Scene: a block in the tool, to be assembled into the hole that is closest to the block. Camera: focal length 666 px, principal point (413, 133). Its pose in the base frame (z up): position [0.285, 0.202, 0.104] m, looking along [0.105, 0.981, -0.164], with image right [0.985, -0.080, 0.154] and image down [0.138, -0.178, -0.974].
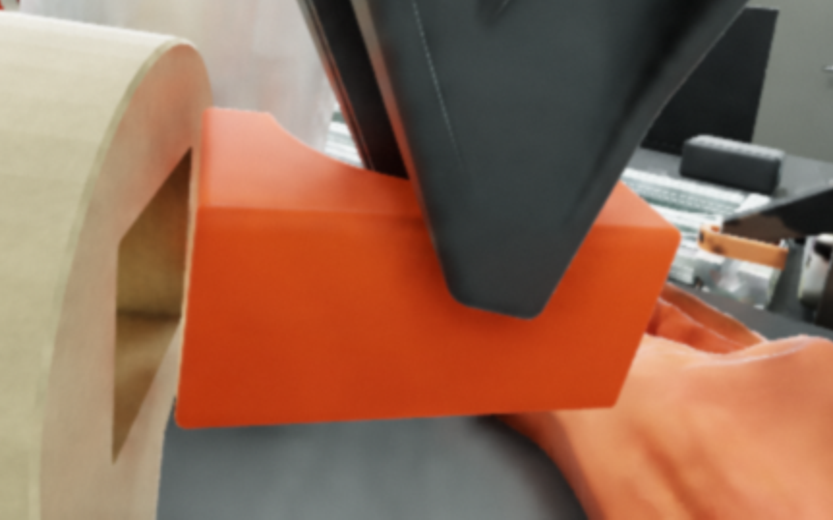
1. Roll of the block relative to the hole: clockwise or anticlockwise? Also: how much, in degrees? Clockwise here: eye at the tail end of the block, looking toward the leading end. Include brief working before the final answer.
Across its leading end, its midline runs from (179, 347) to (199, 147)
Matched to the hole, that would run from (179, 350) to (200, 145)
So it's rolled about 2° anticlockwise
Answer: 2 degrees anticlockwise

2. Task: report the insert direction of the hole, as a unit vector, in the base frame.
[-1.00, 0.00, 0.00]

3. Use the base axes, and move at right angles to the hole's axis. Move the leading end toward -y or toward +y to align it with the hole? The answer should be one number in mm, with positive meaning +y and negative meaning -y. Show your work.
Move toward the bottom of the picture ≈ 4.9 mm, along [0.00, -0.40, -0.92]
Move away from the viewer ≈ 7.4 mm, along [0.00, 0.92, -0.40]
y: 4.9 × -0.4 + 7.4 × 0.92 = 4.8 mm
Answer: +4.8

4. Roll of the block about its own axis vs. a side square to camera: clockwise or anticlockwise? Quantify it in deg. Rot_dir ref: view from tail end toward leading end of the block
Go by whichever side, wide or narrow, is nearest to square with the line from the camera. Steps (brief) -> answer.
Across its leading end, its midline runs from (179, 347) to (199, 147)
Square to the camera, that would run from (177, 376) to (199, 138)
So it's rolled about 33° anticlockwise
Answer: 33 degrees anticlockwise

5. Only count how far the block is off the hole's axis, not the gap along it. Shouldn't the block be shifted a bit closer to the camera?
No

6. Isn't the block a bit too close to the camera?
Yes

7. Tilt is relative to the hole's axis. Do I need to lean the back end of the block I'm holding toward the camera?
Yes.

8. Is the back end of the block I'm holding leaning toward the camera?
No.

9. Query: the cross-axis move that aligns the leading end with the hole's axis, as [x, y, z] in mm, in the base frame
[0.0, 4.8, -7.5]

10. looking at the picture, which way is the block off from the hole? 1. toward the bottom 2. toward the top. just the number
2

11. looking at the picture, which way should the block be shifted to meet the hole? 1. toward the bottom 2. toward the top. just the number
1

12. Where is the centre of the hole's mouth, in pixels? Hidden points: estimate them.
(156, 289)

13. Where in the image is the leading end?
(189, 253)

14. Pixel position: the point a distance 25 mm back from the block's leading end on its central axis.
(379, 259)

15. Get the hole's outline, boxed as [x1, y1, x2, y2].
[111, 143, 192, 470]

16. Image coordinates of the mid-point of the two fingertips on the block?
(459, 278)

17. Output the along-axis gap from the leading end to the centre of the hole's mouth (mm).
4.7

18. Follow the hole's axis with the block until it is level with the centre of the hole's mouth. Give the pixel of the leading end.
(150, 249)
